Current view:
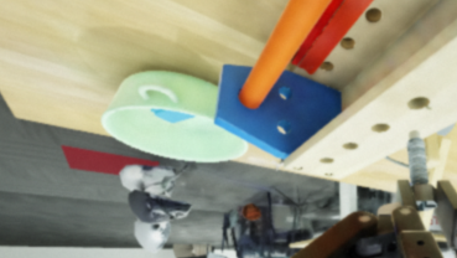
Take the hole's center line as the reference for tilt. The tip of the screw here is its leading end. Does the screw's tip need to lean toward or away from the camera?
It needs to lean toward the camera.
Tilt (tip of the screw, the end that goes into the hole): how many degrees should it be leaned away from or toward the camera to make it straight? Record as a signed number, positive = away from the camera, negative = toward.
-9°
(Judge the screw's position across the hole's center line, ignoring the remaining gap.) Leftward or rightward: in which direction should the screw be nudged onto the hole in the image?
Rightward
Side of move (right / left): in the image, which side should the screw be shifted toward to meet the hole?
Right
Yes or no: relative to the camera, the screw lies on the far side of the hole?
Yes
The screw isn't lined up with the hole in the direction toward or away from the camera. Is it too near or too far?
Too far
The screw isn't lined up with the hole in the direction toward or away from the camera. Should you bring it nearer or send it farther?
Nearer
